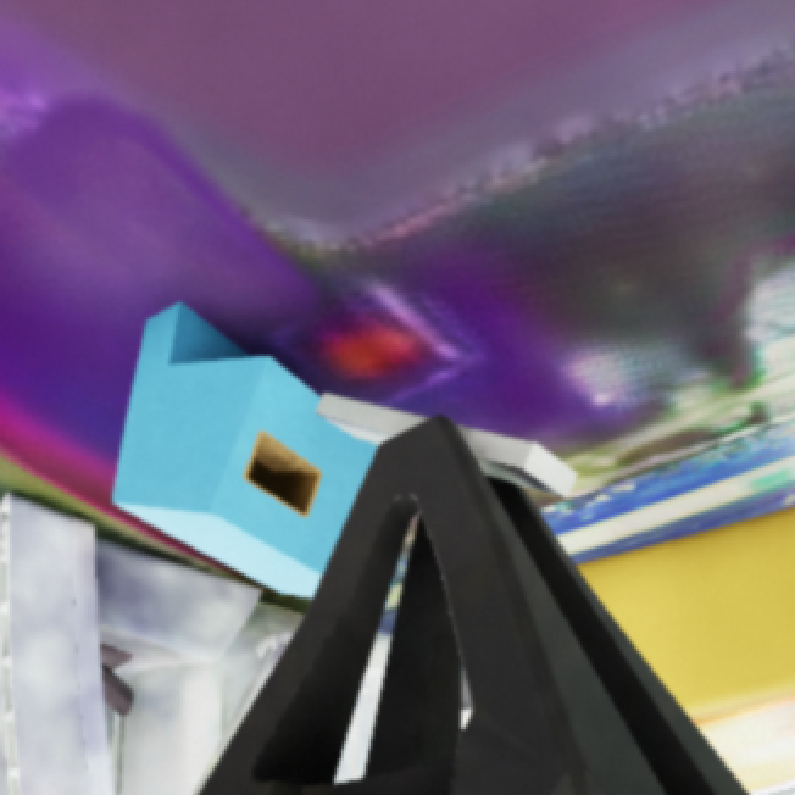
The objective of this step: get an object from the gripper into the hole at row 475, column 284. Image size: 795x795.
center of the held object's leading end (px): (342, 416)
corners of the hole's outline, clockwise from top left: (263, 433), (319, 472), (305, 514), (246, 478)
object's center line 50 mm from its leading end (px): (528, 465)
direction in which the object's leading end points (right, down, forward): [-0.75, -0.14, 0.65]
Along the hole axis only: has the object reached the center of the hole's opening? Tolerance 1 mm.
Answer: no
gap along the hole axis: 13 mm
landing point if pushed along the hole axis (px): (295, 417)
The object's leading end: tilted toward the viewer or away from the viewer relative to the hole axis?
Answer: away
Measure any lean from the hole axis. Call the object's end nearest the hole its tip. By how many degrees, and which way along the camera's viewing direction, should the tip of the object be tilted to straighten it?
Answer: 10° toward the camera
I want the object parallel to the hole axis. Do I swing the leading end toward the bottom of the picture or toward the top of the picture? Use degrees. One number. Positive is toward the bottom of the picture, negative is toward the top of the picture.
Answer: 10
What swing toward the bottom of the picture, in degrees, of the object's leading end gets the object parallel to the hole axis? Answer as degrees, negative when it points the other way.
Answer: 10
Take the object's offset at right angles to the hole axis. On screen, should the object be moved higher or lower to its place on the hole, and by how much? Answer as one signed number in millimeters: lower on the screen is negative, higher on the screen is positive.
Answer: -12 mm
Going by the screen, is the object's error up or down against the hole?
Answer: The error is up on the screen.
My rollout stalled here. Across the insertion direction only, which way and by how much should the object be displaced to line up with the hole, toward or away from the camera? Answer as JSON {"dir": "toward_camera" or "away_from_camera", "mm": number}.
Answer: {"dir": "toward_camera", "mm": 3}
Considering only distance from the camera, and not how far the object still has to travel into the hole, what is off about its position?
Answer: It is too far from the camera
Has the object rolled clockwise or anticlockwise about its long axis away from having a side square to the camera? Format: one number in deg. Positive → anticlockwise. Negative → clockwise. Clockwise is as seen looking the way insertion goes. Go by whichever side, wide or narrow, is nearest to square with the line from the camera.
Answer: -13
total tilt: 14°
